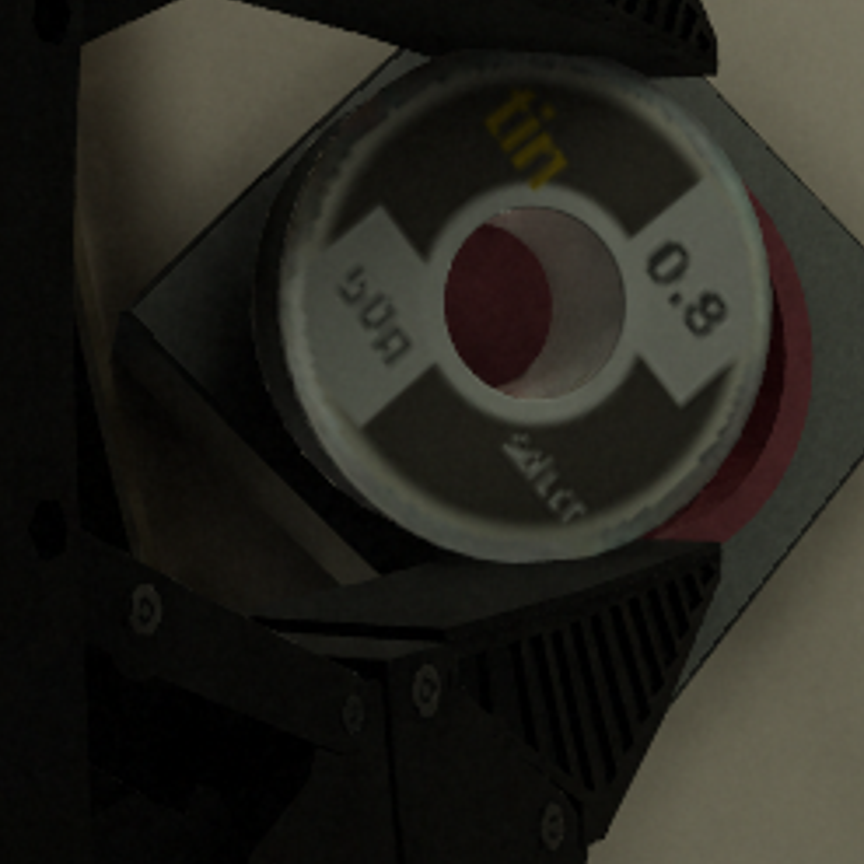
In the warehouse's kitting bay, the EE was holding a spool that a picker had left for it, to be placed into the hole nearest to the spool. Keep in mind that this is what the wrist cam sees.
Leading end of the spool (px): (472, 306)
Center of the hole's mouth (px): (589, 332)
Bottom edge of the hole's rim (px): (570, 550)
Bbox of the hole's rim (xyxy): [381, 124, 784, 548]
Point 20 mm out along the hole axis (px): (638, 296)
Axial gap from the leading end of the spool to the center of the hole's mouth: 10 mm
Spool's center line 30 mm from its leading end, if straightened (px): (538, 242)
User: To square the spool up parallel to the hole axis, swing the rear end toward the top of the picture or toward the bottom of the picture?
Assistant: Up
